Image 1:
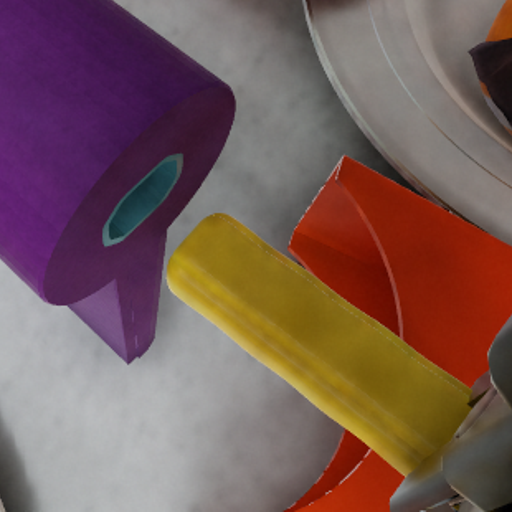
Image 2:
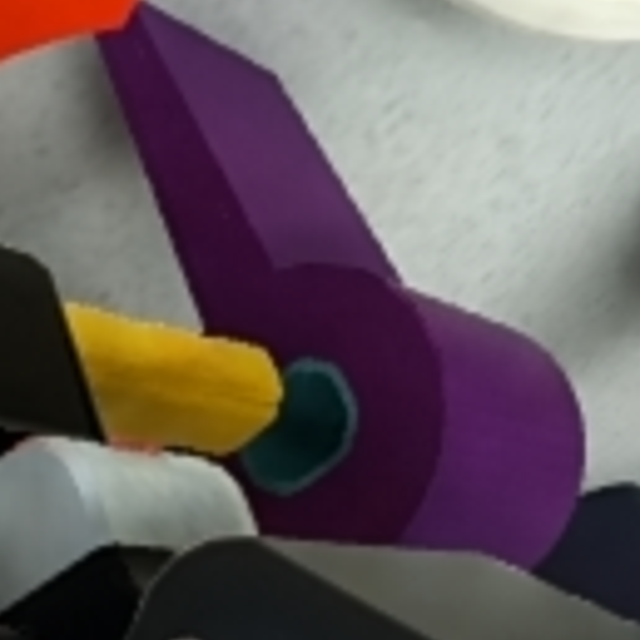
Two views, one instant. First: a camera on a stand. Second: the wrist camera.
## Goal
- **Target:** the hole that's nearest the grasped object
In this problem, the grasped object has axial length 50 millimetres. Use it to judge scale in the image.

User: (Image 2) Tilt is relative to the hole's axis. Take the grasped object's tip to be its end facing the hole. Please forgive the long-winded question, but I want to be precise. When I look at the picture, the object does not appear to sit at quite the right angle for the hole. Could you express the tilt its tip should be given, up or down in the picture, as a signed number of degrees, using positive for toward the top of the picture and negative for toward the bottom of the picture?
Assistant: -2°
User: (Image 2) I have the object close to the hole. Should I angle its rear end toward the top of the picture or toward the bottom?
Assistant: Top
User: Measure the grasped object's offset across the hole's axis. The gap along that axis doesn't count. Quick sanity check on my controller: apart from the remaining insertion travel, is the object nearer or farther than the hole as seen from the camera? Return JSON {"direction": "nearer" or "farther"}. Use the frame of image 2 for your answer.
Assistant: {"direction": "farther"}
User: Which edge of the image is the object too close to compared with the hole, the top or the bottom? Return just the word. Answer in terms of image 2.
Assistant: top
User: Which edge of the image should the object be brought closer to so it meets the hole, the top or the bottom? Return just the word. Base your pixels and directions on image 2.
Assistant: bottom
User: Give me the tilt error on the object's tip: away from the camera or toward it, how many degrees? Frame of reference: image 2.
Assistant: Toward the camera, 3°
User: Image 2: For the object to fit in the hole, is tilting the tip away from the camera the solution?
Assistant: Yes
